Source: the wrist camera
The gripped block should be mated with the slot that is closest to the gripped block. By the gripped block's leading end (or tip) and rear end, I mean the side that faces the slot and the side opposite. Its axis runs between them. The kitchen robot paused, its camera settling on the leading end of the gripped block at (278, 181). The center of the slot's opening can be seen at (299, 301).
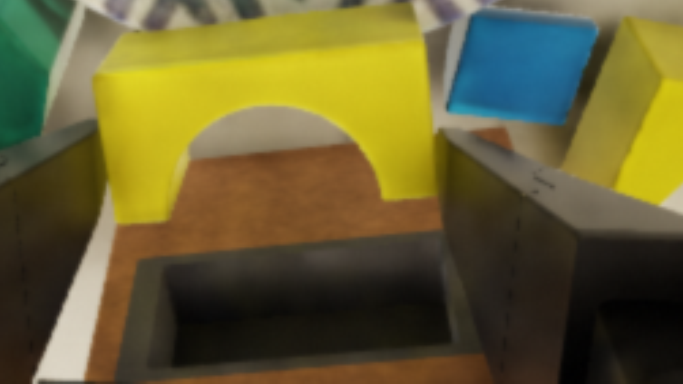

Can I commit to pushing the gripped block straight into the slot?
No. Swing the gripped block's rear end 12.2° nearer to the camera, pivoting on its leading end. Move the gripped block 1 mm nearer to the camera. Then push it straight in.
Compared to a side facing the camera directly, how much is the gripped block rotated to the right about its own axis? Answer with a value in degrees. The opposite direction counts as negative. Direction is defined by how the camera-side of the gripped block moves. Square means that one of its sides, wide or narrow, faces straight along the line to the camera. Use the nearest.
-5.2
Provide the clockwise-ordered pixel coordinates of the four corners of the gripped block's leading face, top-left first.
(141, 165), (426, 139), (442, 200), (115, 227)
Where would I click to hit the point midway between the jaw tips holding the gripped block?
(280, 139)
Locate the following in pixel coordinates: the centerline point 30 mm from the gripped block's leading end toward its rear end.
(259, 36)
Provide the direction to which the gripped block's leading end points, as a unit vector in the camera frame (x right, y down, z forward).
[0.14, 0.96, 0.23]
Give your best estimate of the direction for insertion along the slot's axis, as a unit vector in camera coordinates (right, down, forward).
[0.16, 0.89, 0.43]
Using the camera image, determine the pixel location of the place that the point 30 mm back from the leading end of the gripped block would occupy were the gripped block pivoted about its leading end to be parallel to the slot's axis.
(256, 49)
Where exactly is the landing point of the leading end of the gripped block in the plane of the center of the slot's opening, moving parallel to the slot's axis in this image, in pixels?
(298, 299)
